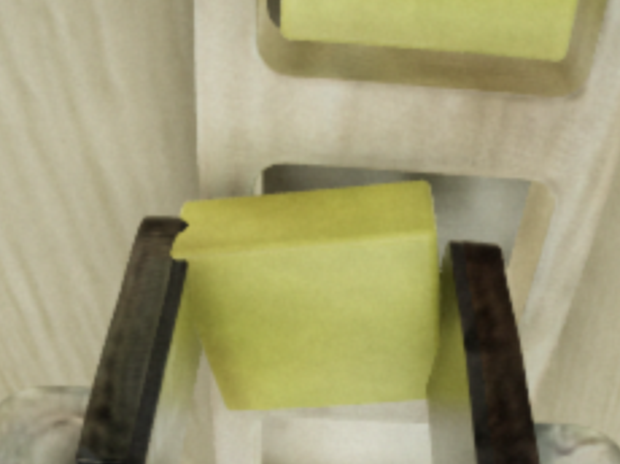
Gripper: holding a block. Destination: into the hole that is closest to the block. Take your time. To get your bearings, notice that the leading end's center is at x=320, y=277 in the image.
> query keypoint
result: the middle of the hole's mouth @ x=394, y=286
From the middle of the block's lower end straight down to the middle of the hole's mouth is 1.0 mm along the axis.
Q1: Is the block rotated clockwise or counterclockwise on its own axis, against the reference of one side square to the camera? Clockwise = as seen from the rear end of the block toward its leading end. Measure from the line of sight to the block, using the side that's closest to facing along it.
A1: Counterclockwise
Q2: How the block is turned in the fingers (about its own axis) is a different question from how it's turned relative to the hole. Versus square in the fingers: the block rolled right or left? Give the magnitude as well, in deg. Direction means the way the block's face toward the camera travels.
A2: 12° left
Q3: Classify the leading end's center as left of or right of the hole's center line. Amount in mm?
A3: 10.2 mm left
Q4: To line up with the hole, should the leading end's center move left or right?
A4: Right
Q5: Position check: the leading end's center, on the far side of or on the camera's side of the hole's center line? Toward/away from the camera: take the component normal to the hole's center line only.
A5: Camera's side
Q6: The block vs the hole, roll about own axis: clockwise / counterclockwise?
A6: Counterclockwise
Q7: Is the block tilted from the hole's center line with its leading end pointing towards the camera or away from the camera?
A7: Towards
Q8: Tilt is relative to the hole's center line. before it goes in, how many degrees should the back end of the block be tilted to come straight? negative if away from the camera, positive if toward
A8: +3°
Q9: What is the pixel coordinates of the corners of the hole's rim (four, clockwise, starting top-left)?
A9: x=254, y=161, x=563, y=182, x=501, y=380, x=252, y=368
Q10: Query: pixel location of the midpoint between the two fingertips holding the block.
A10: x=319, y=270
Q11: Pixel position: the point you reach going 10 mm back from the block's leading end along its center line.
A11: x=318, y=332
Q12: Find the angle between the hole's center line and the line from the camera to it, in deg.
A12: 43
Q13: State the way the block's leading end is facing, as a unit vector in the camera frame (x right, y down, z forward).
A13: [0.02, -0.59, 0.81]
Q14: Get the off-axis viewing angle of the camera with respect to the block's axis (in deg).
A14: 45
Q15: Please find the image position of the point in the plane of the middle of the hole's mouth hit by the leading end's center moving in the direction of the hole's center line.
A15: x=320, y=272
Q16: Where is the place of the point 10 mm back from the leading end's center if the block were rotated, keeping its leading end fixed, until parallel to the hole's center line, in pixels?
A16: x=318, y=330
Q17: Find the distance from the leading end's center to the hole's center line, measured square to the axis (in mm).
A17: 10.5
